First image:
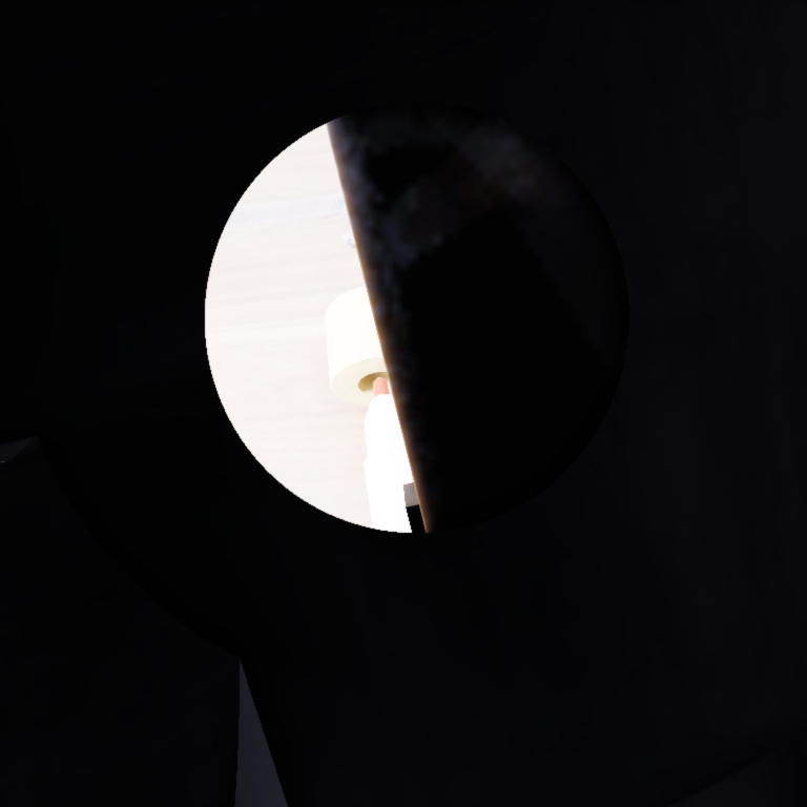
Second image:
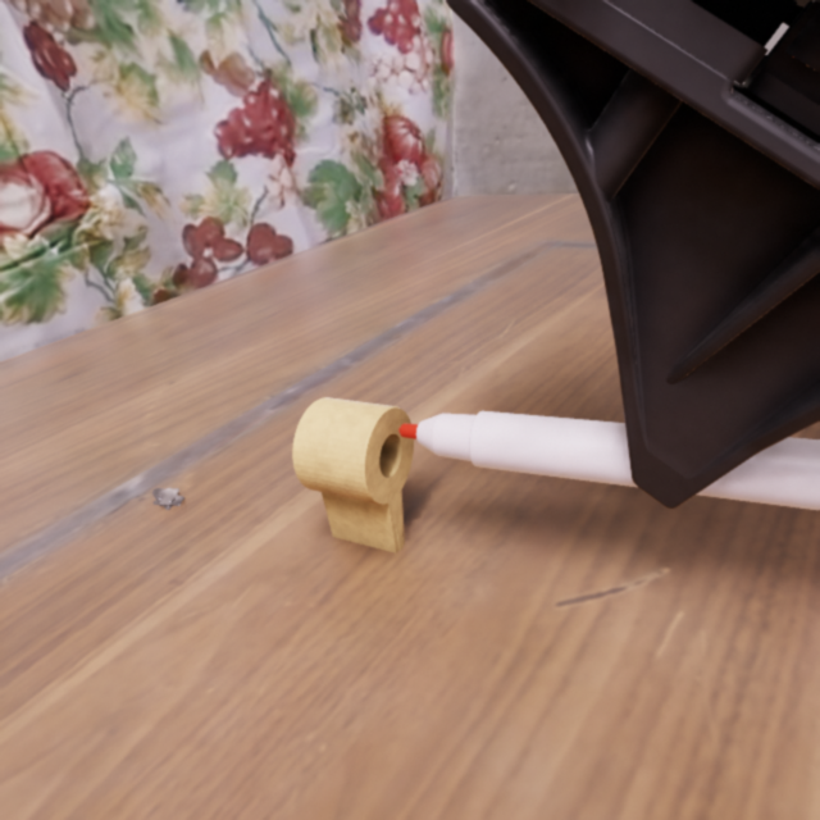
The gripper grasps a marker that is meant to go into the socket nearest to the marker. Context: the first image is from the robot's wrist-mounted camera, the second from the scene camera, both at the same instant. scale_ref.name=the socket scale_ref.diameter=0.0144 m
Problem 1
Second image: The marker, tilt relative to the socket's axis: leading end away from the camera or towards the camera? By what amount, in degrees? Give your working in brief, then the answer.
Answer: If it were straight, the marker would be seen about 62° from end-on
It's seen about 63° from end-on
Its back end leans 63 - 62 = 1° away from the camera, so its leading end points towards the camera
Answer: 1° towards

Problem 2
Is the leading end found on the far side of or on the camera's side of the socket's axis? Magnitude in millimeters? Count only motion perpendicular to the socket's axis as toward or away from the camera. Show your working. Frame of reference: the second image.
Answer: The second image: leading end at (397, 429), socket at (391, 455)
The first image: leading end at (379, 377), socket at (379, 383)
Let g be the gap along the axis, d the offset away from the second image's camera, and s the offset downward in the second image
s ≈ -8.6 mm
In the second image it looks 0.7 mm out along the axis: 0.88 g + 0.48 d + 0.01 s = 0.7
In the first image it looks 0.0 mm across the axis (right is positive): 0.89 d - 0.45 s = 0.0
Solving: g = 3.3 mm, d = -4.3 mm
Answer: 4.3 mm to the camera's side

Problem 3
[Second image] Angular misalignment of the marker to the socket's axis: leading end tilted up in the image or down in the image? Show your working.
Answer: Leading end at (397, 429)
50 mm back along its center line: (556, 447)
If it were straight, that would be at (555, 453)
The difference has a component of 6.5 px up in the image
At about 3.6 px/mm, that's 6.5 / 3.6 = 1.8 mm
Its back end leans asin(1.8 / 50) = 2° that way, so its leading end points down in the image
Answer: Down

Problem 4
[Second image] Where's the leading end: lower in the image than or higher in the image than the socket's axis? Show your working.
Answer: Leading end at (397, 429), socket at (391, 455)
Gap along the axis ≈ 3.3 mm
Pushed straight in, it lands at (388, 428)
Its miss has a component of 26.9 px up in the image
Scale that way ≈ 3.13 px/mm
Offset = 26.9 / 3.13 = 8.6 mm
Answer: Higher

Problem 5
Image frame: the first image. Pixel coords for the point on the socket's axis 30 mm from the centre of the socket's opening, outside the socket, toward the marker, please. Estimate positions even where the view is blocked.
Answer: (391, 470)

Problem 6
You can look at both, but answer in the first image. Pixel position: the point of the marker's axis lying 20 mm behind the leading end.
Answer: (389, 435)

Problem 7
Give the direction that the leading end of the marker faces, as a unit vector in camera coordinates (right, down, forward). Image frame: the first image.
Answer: [-0.17, -0.86, 0.47]

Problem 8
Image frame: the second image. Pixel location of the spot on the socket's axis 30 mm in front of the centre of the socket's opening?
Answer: (477, 471)

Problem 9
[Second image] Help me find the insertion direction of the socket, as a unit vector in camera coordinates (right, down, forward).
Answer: [-0.88, -0.12, 0.46]

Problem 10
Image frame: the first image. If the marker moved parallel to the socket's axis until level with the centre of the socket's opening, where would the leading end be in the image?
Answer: (377, 367)
